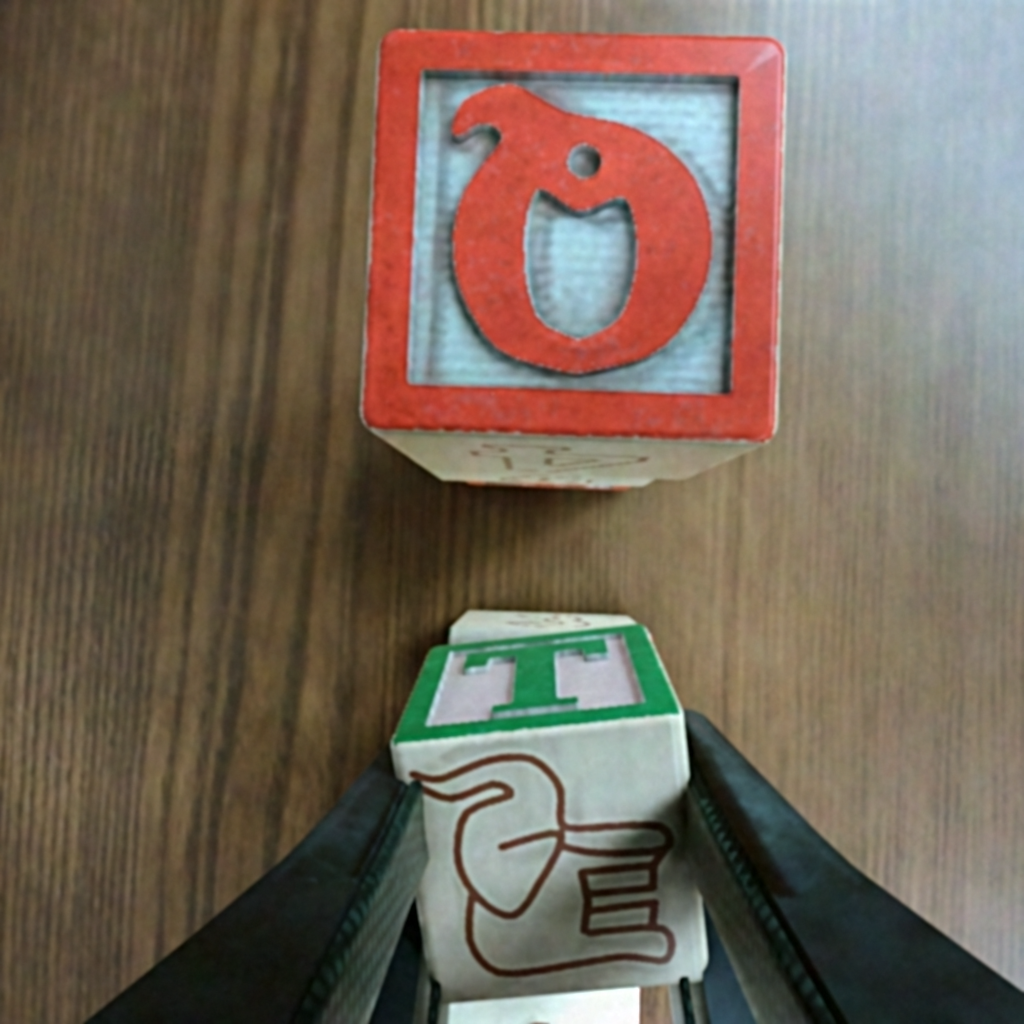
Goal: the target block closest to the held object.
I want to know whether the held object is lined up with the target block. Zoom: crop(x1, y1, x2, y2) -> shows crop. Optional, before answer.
crop(300, 600, 690, 990)
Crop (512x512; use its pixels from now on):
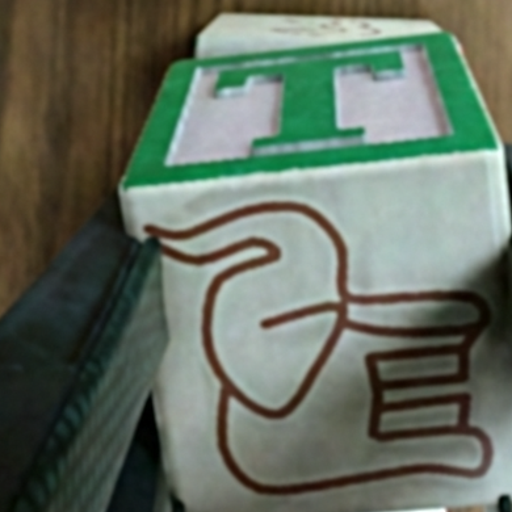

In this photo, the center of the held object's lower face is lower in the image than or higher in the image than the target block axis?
Higher

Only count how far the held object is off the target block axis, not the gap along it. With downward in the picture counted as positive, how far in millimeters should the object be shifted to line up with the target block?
+1 mm

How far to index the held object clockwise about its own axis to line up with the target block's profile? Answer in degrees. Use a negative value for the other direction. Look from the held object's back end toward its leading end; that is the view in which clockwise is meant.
9

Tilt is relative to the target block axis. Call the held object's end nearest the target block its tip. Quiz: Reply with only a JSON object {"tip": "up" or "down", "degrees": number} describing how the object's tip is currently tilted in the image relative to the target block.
{"tip": "up", "degrees": 11}

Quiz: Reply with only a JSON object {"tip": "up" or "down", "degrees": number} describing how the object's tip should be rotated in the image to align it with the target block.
{"tip": "down", "degrees": 11}

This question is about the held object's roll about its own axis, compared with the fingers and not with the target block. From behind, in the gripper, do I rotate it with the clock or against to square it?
with

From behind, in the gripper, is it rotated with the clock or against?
against

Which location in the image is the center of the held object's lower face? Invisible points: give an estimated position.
(327, 179)

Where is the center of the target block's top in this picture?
(324, 174)

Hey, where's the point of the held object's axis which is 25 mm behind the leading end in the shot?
(330, 314)

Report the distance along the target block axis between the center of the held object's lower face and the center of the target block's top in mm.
Hard to tell when looking along the axis: roughly 0 to 10 mm. A side view would help.

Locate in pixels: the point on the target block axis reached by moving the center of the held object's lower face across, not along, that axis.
(325, 187)

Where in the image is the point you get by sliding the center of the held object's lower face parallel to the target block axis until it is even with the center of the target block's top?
(326, 167)
